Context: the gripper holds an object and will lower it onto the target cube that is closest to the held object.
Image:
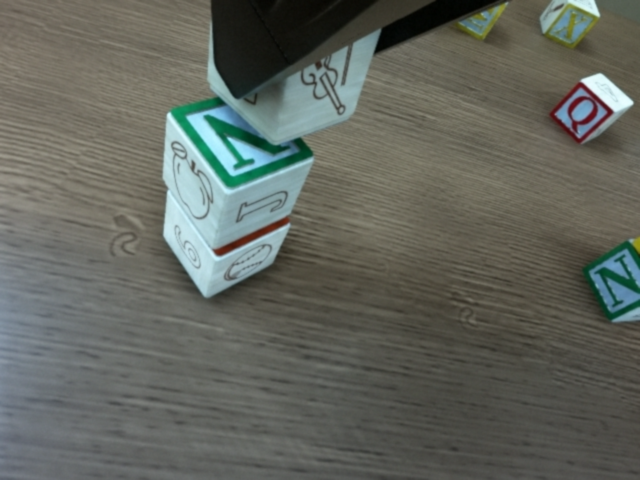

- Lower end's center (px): [281, 102]
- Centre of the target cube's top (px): [244, 132]
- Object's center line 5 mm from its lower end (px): [284, 86]
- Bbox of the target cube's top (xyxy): [167, 86, 316, 189]
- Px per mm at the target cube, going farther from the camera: 2.6
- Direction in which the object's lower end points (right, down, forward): [-0.23, 0.65, 0.73]
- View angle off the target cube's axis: 46.7°
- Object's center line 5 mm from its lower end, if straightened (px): [285, 88]
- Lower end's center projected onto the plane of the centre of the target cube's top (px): [277, 114]
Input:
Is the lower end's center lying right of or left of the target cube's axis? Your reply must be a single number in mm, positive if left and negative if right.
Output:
-7.2
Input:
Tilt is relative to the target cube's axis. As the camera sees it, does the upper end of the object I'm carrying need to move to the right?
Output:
Yes
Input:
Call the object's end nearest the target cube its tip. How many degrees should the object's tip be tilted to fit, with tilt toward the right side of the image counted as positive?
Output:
-5.9°
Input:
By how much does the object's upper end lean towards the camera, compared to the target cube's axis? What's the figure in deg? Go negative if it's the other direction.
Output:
-6.8
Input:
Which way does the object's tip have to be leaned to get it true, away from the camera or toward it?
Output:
Away
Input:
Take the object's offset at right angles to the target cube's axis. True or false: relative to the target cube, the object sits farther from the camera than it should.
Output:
True
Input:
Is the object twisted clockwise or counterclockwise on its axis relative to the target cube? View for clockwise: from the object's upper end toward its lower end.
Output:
Counterclockwise
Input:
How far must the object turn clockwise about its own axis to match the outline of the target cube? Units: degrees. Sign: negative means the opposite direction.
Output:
1.5
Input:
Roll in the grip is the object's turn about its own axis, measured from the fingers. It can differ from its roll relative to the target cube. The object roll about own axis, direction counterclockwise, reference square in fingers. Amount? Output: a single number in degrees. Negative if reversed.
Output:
-1.5
